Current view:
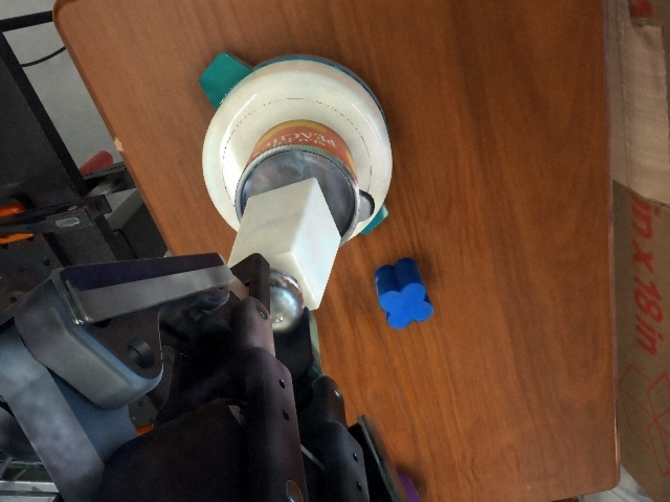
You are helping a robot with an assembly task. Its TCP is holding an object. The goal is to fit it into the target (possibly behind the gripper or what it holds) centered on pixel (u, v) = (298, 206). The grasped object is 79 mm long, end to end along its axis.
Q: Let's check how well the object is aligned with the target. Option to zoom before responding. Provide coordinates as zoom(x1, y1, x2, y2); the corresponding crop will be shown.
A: zoom(170, 100, 420, 350)
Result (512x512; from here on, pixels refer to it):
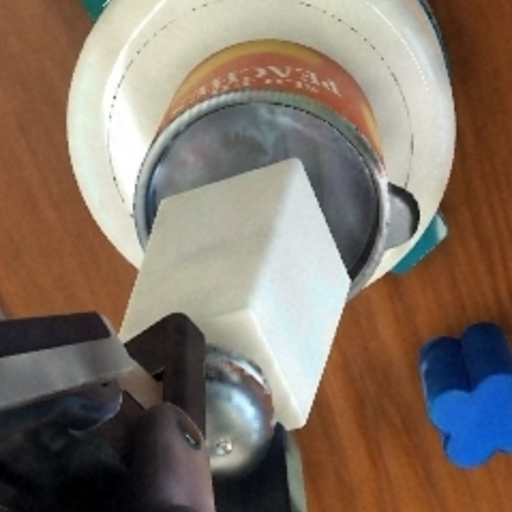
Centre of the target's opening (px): (263, 216)
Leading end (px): (257, 241)
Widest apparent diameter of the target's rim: 232 px
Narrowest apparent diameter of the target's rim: 213 px
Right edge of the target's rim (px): (377, 232)
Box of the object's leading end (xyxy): [159, 153, 352, 319]
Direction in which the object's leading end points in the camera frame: [0.07, -0.53, 0.85]
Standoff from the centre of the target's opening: 0.015 m
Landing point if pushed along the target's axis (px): (261, 216)
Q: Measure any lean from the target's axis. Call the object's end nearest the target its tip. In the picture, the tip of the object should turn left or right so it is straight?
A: left
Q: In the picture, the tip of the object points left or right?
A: right
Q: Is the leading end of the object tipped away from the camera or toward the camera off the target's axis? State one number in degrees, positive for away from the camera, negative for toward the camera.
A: -5
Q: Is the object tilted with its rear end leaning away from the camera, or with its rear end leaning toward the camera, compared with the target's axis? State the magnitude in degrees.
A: 5° away
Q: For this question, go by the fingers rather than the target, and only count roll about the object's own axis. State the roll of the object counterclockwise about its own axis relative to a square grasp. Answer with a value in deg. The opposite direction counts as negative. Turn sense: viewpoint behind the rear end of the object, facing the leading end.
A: -14
